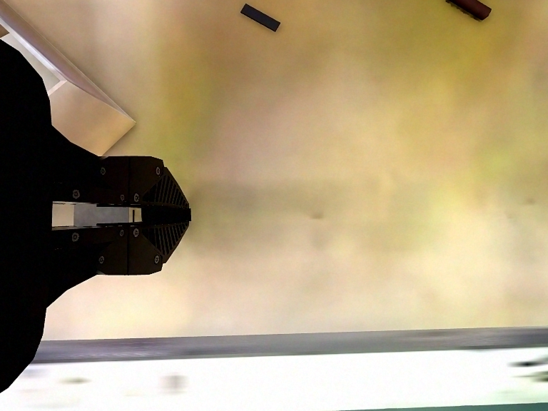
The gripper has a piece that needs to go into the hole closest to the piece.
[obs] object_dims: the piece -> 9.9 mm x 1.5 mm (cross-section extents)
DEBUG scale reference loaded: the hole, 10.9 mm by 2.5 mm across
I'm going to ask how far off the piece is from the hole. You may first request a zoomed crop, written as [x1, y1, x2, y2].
[110, 180, 210, 280]
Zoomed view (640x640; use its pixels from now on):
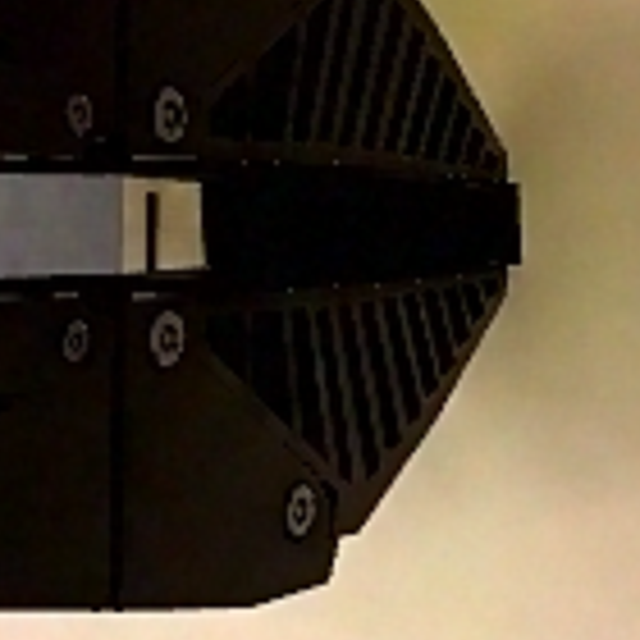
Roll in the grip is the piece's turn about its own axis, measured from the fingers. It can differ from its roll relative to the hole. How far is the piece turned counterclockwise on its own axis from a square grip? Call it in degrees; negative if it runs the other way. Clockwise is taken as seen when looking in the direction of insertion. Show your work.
Across its leading end, its midline runs from (201,183) to (206,264)
Square in the fingers, that would run from (204,182) to (203,264)
So it's rolled about 9° counterclockwise
So: 9
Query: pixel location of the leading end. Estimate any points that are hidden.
(203,223)
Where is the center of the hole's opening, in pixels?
(151,246)
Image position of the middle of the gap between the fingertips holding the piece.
(393,224)
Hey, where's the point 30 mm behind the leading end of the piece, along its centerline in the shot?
(453,223)
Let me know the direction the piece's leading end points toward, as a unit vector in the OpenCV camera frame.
[-1.00, 0.00, -0.01]
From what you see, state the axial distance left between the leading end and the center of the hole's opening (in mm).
5.0 mm
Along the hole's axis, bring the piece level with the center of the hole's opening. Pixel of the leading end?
(161,224)
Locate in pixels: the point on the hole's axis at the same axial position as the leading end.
(194,245)
